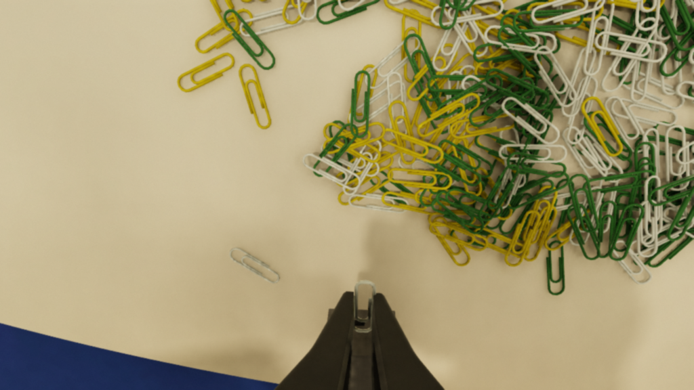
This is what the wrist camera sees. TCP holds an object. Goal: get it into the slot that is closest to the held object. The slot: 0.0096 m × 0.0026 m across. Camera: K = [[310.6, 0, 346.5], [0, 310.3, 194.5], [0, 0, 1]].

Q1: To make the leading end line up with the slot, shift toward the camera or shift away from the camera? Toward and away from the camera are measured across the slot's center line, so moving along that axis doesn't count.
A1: Away
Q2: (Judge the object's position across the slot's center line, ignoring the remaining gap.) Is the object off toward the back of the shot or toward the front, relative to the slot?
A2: Toward the front
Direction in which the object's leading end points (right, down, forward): [0.01, 0.81, 0.59]
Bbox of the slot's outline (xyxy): [340, 319, 365, 325]
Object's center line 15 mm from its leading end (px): [363, 307]
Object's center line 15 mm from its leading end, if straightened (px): [362, 304]
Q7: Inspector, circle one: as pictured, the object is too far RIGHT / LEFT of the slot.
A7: Right
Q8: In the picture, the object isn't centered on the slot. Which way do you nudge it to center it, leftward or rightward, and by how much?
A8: Leftward, 3.6 mm
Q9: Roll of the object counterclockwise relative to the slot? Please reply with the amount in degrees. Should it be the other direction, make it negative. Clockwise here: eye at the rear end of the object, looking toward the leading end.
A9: -2.2
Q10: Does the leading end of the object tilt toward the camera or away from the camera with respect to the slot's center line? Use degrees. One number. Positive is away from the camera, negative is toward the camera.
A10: 5.6
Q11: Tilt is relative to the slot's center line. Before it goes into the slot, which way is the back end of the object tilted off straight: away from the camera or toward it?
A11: The back end is tilted 5.6° toward the camera.
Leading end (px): [362, 332]
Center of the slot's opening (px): [352, 322]
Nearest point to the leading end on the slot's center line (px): [352, 317]
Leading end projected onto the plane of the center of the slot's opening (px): [362, 337]
